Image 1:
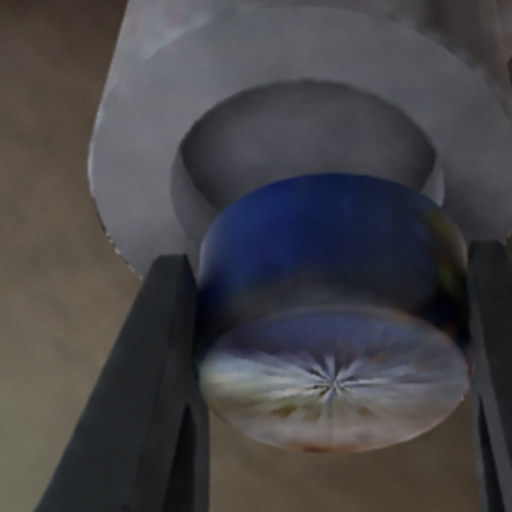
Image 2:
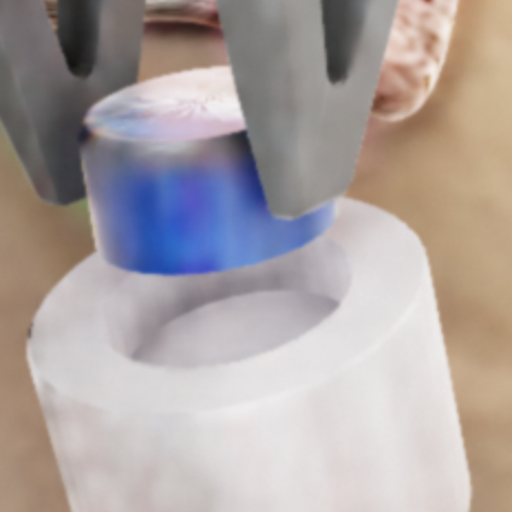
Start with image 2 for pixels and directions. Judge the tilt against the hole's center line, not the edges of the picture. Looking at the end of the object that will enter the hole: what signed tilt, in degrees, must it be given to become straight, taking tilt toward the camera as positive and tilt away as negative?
-7°
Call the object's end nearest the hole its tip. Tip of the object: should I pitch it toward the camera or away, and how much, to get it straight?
Away, 7°
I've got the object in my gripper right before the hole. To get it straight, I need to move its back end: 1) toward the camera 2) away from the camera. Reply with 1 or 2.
1
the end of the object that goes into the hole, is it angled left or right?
left
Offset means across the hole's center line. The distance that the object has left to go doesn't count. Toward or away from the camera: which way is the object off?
Away from the camera
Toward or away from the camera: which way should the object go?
Toward the camera
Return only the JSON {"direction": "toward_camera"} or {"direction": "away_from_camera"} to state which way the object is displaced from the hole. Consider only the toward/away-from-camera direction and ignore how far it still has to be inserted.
{"direction": "away_from_camera"}
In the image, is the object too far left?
No
